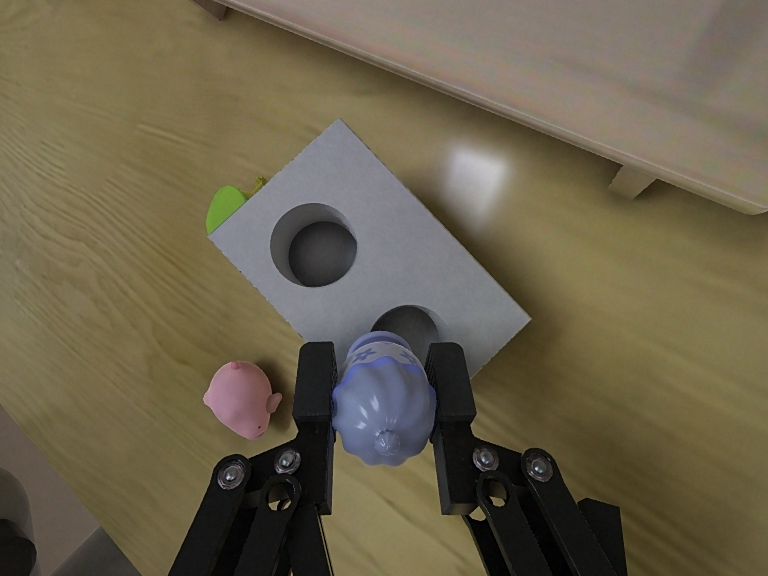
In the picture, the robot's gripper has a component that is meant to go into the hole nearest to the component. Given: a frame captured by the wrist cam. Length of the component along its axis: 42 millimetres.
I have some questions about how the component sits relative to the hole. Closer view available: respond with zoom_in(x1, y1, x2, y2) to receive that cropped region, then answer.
zoom_in(270, 300, 530, 560)
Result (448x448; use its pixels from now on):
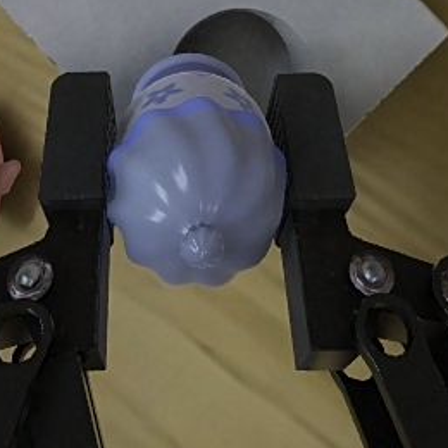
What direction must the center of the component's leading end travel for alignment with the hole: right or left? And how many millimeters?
right, 9 mm
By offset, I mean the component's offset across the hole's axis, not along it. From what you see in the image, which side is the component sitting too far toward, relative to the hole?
The left
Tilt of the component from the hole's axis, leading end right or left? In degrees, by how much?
left, 0.8°
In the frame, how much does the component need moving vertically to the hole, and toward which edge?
4 mm, toward the top edge
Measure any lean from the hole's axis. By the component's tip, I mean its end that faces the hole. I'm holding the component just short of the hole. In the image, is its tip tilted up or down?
Up
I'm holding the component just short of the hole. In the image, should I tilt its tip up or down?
Down
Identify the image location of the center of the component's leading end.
(189, 108)
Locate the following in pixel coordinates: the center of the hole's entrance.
(242, 82)
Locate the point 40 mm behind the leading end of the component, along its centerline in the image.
(202, 246)
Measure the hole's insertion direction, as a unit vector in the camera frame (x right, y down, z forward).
[-0.03, 0.05, 1.00]
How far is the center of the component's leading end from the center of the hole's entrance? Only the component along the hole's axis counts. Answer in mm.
Unclear from nearly end-on: roughly 1 to 13 mm. A look from the side would settle it.
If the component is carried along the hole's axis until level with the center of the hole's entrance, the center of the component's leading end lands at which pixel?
(189, 104)
